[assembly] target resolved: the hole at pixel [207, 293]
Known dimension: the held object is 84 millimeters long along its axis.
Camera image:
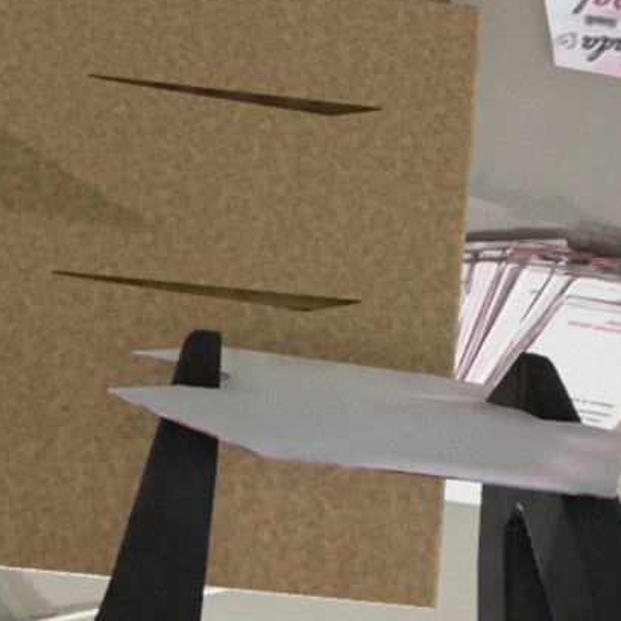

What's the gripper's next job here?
Swing the held object's back end 9.3° toward the top of the picture, pivoting on its leading end. Move the held object 16 mm to the left and 11 mm toward the top of the picture. Then push it straight in.
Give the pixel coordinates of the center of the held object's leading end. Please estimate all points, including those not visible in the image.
(324, 361)
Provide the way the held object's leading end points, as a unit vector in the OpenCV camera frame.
[-0.14, 0.14, 0.98]
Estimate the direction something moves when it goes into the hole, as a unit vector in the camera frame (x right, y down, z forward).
[-0.14, 0.30, 0.94]
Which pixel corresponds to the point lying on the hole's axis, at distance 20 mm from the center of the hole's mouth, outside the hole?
(209, 276)
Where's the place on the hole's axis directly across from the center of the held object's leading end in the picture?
(209, 280)
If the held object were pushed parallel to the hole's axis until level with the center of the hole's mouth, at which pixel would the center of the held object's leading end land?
(313, 367)
